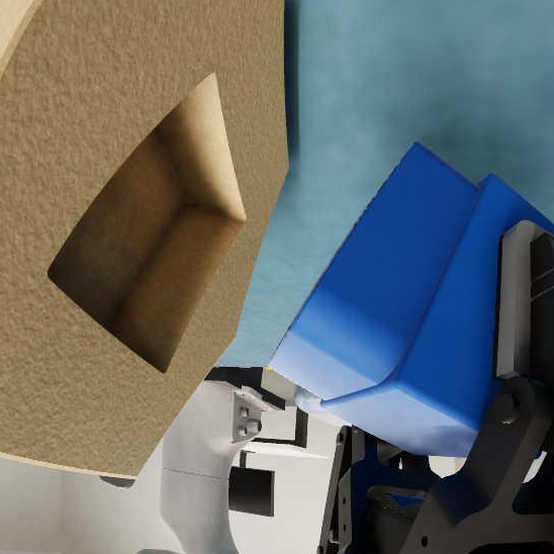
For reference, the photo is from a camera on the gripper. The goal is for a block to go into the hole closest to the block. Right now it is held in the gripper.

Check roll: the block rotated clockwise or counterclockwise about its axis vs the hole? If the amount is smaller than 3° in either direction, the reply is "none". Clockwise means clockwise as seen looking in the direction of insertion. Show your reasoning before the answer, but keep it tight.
Across its leading end, its midline runs from (275, 352) to (379, 188)
Matched to the hole, that would run from (275, 352) to (379, 188)
So it's rolled about 0°
=> none
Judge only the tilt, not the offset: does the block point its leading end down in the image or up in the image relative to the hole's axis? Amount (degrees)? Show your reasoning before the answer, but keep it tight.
Leading end at (331, 258)
50 mm back along its center line: (476, 352)
If it were straight, that would be at (506, 316)
The difference has a component of 43.4 px down in the image
At about 3.48 px/mm, that's 43.4 / 3.48 = 12.5 mm
Its rear end leans asin(12.5 / 50) = 14° that way, so its leading end points up in the image
=> up, 14°
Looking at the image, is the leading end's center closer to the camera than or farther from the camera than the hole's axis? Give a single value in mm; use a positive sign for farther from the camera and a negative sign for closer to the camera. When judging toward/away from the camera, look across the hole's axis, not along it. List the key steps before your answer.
Leading end at (331, 258), hole at (174, 236)
Gap along the axis ≈ 45.5 mm
Pushed straight in, it lands at (195, 213)
Its miss has a component of 12.6 px farther from the camera
Scale that way ≈ 1.79 px/mm
Offset = 12.6 / 1.79 = 7.0 mm
=> +7.0
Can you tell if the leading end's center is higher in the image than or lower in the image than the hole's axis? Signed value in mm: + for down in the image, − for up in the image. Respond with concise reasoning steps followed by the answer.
Leading end at (331, 258), hole at (174, 236)
Gap along the axis ≈ 45.5 mm
Pushed straight in, it lands at (195, 213)
Its miss has a component of 28.7 px up in the image
Scale that way ≈ 3.53 px/mm
Offset = 28.7 / 3.53 = 8.1 mm
=> -8.1
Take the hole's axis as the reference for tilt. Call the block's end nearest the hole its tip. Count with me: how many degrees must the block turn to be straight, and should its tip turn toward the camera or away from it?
13 degrees, away from the camera.
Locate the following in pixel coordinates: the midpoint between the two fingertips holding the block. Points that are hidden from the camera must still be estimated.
(465, 286)
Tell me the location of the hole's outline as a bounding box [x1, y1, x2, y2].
[44, 70, 246, 375]
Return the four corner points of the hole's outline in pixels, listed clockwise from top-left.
(215, 70), (246, 219), (164, 375), (44, 274)
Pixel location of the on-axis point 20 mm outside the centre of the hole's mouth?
(230, 256)
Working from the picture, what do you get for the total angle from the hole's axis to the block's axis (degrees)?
19°
